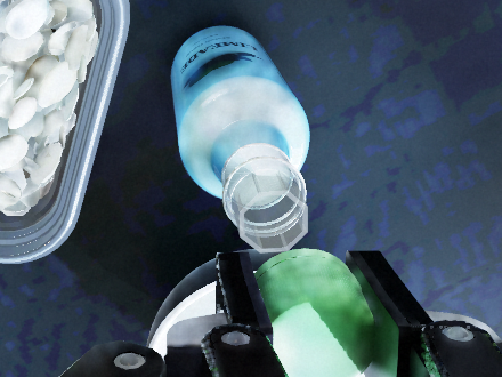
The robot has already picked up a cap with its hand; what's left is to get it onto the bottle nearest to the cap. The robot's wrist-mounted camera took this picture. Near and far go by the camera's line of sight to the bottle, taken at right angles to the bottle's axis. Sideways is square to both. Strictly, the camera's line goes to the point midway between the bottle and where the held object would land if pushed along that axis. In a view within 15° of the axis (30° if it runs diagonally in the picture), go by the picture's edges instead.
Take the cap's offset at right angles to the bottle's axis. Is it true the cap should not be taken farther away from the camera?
No
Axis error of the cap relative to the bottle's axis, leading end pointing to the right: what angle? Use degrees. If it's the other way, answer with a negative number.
+1
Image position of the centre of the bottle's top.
[273, 222]
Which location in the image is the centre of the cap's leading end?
[300, 296]
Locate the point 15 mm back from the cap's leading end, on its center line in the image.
[314, 336]
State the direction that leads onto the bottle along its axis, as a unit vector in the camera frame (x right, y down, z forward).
[-0.02, -0.39, 0.92]
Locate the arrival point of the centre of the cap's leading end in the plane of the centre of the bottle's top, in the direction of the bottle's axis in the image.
[269, 211]
